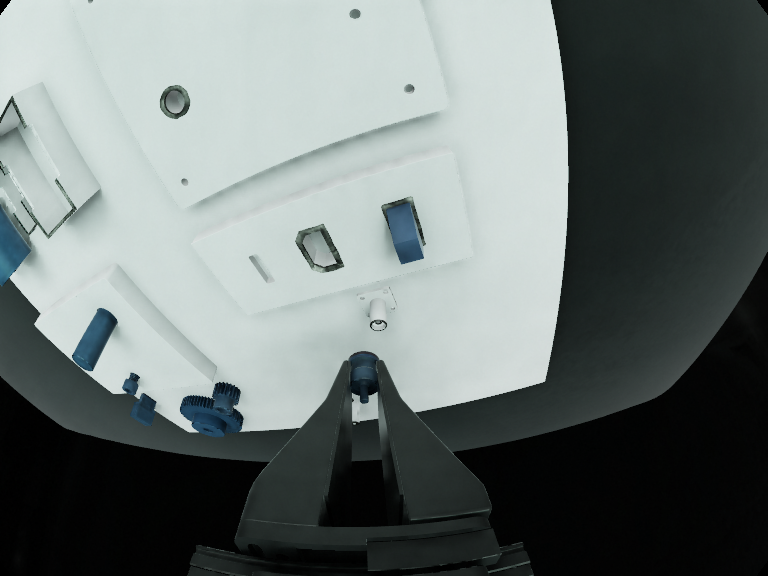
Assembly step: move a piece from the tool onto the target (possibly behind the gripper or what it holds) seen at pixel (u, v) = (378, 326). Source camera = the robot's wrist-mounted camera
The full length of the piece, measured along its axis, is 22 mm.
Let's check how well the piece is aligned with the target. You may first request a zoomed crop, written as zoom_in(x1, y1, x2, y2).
zoom_in(290, 310, 440, 460)
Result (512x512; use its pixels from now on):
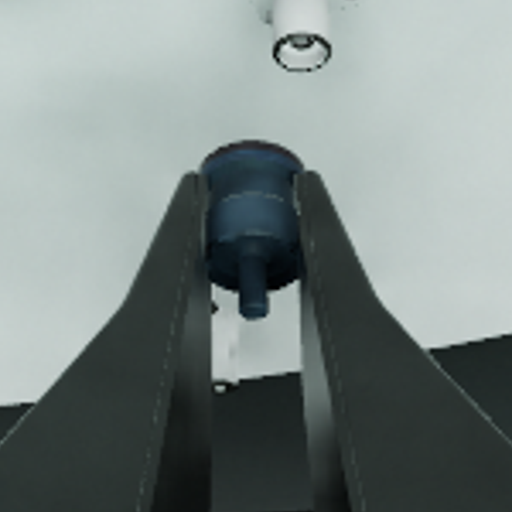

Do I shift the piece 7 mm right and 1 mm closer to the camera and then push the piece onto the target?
Not yet. Tilt the piece's rear end 7° farther from the camera, pivoting on its leading end. Then make that move, and guide it straight on.
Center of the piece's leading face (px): [251, 174]
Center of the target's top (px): [302, 54]
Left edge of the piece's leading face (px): [197, 175]
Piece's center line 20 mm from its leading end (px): [253, 301]
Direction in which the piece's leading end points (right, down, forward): [-0.05, -0.59, 0.81]
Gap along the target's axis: 20 mm
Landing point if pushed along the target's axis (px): [252, 58]
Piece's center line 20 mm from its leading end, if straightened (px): [251, 312]
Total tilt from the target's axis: 7°
